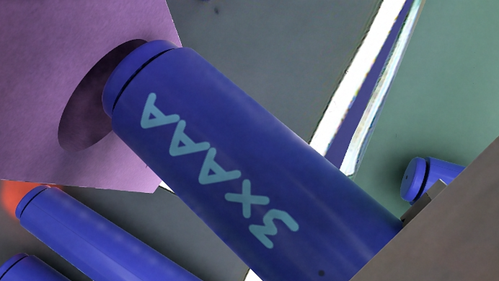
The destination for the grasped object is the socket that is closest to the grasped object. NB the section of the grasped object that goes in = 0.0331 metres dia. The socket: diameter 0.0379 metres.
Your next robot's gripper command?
Swing the grasped object's back end 7° up in the image and 4° farther from the camera, pivoting on its leading end. Shift the grasped object 10 mm down in the image. Then push it straight in.
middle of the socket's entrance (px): (110, 97)
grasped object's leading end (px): (136, 74)
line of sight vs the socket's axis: 68°
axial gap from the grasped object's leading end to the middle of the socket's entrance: 2 mm
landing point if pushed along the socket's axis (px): (130, 70)
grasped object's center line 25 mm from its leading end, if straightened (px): (208, 124)
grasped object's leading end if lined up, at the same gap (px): (116, 101)
